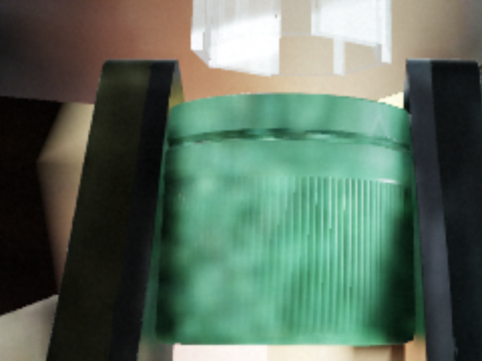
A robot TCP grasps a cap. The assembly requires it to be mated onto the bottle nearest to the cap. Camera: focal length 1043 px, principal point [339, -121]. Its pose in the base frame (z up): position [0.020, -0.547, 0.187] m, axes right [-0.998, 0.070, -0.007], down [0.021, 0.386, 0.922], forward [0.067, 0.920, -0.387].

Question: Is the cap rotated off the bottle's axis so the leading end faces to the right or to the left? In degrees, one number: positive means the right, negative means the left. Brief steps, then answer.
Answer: Leading end at [289, 117]
20 mm back along its center line: [284, 331]
If it were straight, that would be at [284, 331]
The difference has a component of 0.4 px to the right
At about 10.65 px/mm, that's 0.4 / 10.65 = 0.0 mm
Its tail end leans asin(0.0 / 20) = 0° that way
Final answer: 0
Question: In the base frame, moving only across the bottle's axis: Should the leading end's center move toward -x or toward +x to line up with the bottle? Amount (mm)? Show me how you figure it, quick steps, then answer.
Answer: Move to the right ≈ 0.3 mm, along [-0.99, 0.12, 0.00]
Move further from the camera ≈ -2.7 mm, along [0.12, 0.99, 0.00]
x: 0.3 × -0.99 + -2.7 × 0.12 = -0.6 mm
Final answer: 0.6 mm -x
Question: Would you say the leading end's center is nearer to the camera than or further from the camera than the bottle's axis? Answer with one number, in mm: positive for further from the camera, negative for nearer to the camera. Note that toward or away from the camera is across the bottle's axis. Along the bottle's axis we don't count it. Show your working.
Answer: Leading end at [289, 117], bottle at [293, 56]
Gap along the axis ≈ 5.7 mm
Pushed straight on, it lands at [290, 61]
Its miss has a component of 5.9 px further from the camera
Scale that way ≈ 2.22 px/mm
Offset = 5.9 / 2.22 = 2.7 mm
Final answer: 2.7
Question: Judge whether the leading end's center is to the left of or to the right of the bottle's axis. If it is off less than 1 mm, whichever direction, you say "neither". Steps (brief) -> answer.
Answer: Leading end at [289, 117], bottle at [293, 56]
Gap along the axis ≈ 5.7 mm
Pushed straight on, it lands at [290, 61]
Its miss has a component of 2.6 px to the left
Scale that way ≈ 9.77 px/mm
Offset = 2.6 / 9.77 = 0.3 mm
Final answer: neither
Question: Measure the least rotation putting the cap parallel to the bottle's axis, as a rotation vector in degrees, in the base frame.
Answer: [0, 0, 0]
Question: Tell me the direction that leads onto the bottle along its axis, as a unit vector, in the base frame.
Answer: [0.00, 0.00, -1.00]
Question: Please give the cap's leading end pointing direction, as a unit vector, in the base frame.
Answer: [0.00, 0.01, -1.00]
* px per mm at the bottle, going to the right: 9.9
